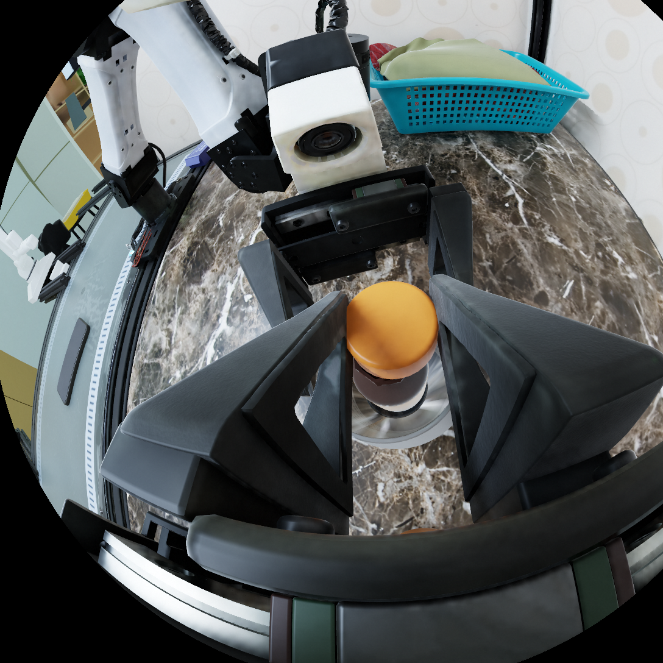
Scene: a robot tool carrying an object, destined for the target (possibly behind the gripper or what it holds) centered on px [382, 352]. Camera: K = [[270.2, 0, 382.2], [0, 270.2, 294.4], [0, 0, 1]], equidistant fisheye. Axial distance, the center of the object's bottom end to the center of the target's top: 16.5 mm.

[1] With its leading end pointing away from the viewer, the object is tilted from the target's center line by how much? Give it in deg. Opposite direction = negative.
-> -4

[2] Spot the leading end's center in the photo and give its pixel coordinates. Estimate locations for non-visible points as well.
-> (393, 336)

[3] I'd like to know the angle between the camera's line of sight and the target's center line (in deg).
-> 17°

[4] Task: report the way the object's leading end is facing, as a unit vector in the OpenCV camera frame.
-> [0.14, 0.52, 0.84]

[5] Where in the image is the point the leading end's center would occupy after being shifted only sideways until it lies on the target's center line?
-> (377, 340)

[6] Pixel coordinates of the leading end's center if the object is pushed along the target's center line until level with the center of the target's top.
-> (396, 348)

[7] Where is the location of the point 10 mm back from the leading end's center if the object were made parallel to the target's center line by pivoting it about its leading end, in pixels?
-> (390, 326)
